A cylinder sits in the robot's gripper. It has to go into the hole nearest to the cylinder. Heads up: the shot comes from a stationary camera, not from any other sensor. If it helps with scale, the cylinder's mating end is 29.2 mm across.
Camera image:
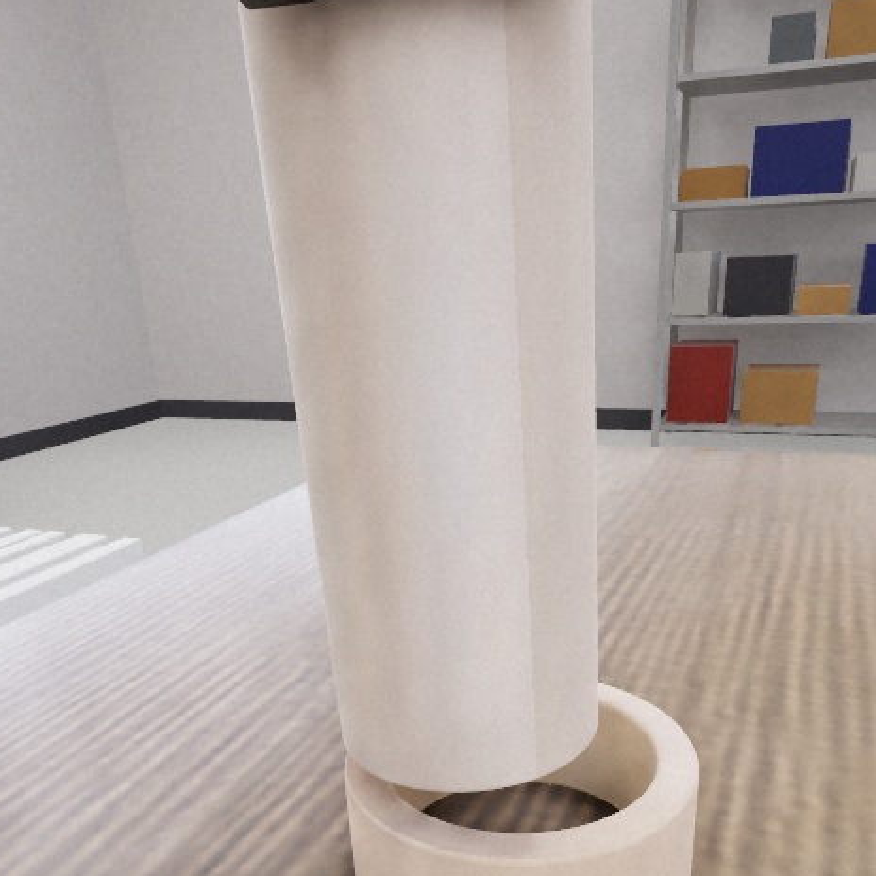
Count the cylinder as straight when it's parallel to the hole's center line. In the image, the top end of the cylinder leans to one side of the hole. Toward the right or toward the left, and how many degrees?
Toward the left, 2.0°
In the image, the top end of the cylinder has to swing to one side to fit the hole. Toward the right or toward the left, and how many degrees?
Toward the right, 2.0°
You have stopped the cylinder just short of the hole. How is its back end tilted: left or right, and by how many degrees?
Left, 2.0°
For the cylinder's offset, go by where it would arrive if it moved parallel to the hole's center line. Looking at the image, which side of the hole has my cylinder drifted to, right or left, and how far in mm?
Left, 5.6 mm
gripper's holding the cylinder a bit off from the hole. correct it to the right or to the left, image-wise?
to the right
